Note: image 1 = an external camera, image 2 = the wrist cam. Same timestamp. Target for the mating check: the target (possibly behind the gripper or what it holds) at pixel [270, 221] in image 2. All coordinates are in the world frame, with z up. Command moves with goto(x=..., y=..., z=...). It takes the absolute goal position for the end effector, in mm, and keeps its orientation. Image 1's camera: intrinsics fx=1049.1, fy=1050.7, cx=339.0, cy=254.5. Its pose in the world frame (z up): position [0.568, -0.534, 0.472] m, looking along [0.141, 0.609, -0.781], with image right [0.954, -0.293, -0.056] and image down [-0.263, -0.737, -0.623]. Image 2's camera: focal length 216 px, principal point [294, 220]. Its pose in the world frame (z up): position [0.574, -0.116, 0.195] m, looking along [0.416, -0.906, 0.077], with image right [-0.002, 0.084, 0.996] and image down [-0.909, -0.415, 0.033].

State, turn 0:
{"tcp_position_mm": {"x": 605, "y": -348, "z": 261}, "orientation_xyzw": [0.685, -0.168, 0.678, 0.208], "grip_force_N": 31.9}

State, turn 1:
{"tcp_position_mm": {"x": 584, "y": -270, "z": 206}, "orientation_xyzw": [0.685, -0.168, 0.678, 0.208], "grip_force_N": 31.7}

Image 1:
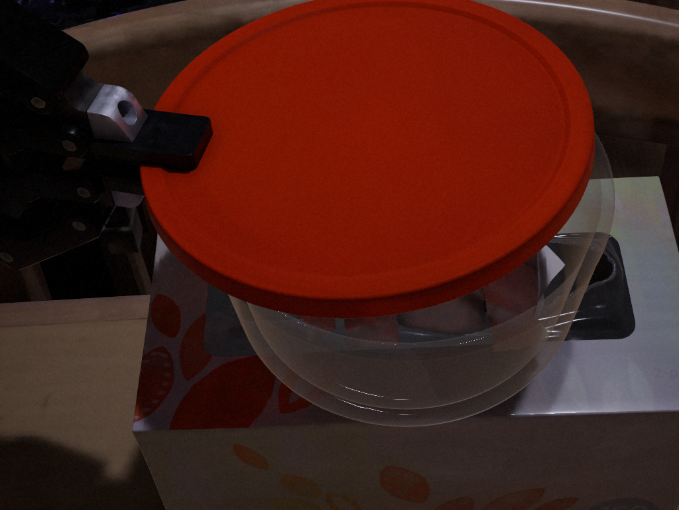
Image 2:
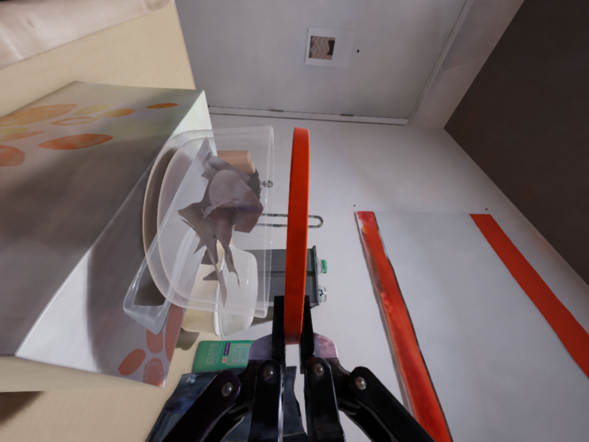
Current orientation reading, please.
[0.685, -0.168, 0.678, 0.208]
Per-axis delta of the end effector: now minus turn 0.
{"x": -21, "y": 78, "z": -55}
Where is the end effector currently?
{"x": 584, "y": -270, "z": 206}
